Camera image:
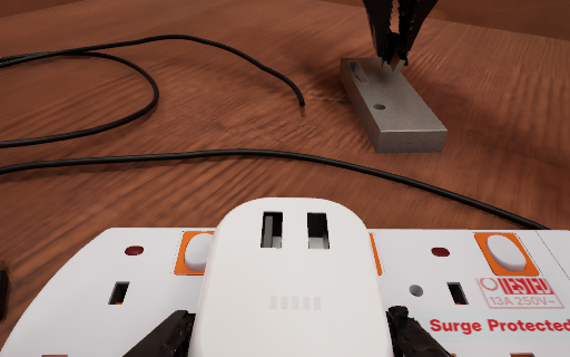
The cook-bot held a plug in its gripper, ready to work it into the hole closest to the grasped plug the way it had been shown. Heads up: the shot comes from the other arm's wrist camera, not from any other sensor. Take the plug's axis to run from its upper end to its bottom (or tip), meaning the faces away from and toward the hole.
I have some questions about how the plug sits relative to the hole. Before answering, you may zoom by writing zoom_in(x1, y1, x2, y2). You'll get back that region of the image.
zoom_in(310, 0, 450, 140)
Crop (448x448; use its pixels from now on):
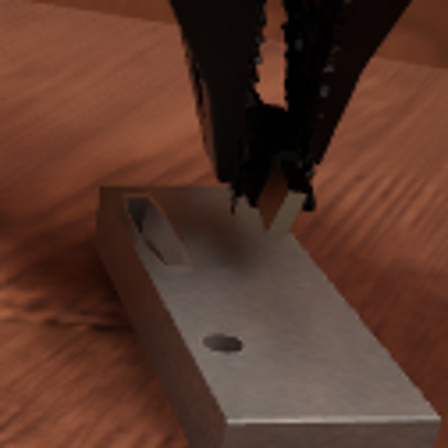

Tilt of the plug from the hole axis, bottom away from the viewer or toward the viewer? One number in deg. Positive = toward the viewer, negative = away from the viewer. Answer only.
-14

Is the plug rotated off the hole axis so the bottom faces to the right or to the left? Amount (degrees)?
left, 14°

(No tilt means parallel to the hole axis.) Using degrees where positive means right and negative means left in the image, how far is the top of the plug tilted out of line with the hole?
14°

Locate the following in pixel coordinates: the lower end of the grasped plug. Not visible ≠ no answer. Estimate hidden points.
x=253, y=182

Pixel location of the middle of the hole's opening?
x=155, y=230

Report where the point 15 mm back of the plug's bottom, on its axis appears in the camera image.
x=279, y=127

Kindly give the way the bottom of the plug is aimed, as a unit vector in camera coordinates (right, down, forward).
[-0.20, 0.58, 0.79]

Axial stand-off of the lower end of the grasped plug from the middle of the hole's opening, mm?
13.7 mm

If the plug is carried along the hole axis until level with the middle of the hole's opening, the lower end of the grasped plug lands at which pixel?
x=242, y=238

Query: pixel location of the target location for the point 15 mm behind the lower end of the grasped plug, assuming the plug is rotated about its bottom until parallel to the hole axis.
x=265, y=117
